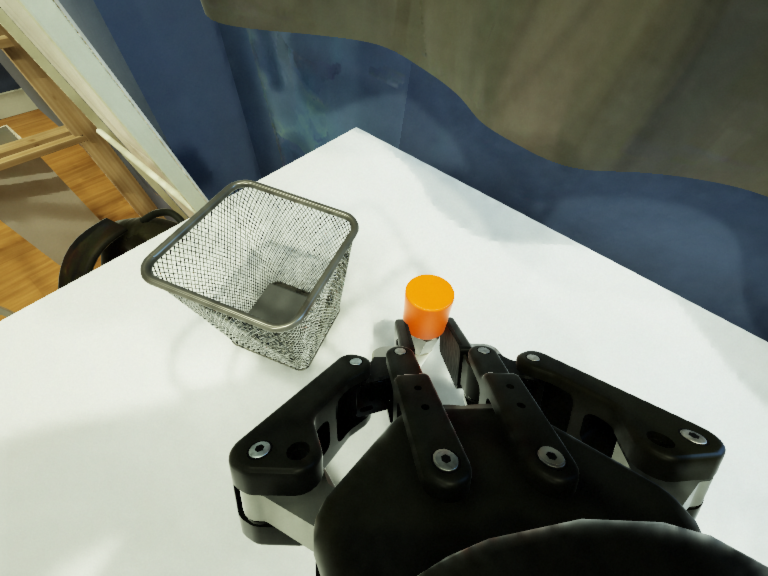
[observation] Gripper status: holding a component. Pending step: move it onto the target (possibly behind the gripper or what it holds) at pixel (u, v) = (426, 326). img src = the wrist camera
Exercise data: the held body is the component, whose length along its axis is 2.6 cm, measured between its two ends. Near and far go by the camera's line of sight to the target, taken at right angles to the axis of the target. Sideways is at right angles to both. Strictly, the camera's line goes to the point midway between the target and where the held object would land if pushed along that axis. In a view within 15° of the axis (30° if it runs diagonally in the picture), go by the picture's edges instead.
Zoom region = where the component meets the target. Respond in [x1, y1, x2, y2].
[360, 270, 460, 370]
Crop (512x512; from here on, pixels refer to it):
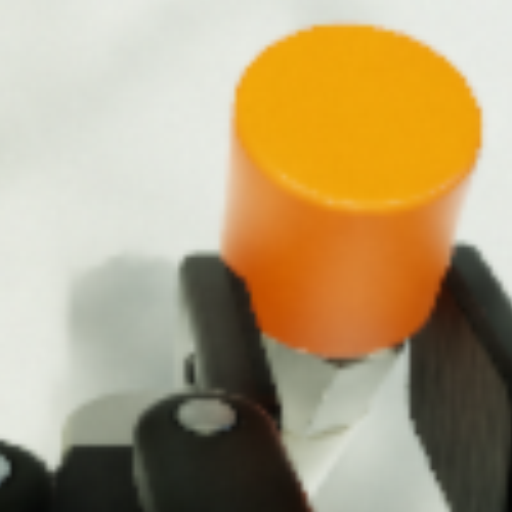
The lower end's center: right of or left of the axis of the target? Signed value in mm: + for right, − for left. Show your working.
Lower end at (329,266), target at (341,288)
Gap along the axis ≈ 4.9 mm
Pushed straight on, it lands at (320,285)
Its miss has a component of 20.4 px left
Scale that way ≈ 9.03 px/mm
Offset = 20.4 / 9.03 = 2.3 mm
Answer: -2.3
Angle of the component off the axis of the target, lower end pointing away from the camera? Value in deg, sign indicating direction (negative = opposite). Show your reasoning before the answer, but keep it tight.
If it were straight, the component would be seen about 30° from end-on
It's seen about 36° from end-on
Its top leans 36 - 30 = 6° away from the camera, so its lower end points toward the camera
Answer: -6
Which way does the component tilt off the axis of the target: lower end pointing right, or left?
right
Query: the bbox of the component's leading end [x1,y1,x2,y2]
[218, 179, 440, 361]
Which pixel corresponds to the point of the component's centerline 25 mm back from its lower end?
(356,118)
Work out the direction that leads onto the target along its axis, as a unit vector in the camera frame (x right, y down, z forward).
[-0.10, 0.55, 0.83]
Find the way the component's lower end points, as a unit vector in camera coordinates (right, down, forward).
[0.00, 0.66, 0.75]
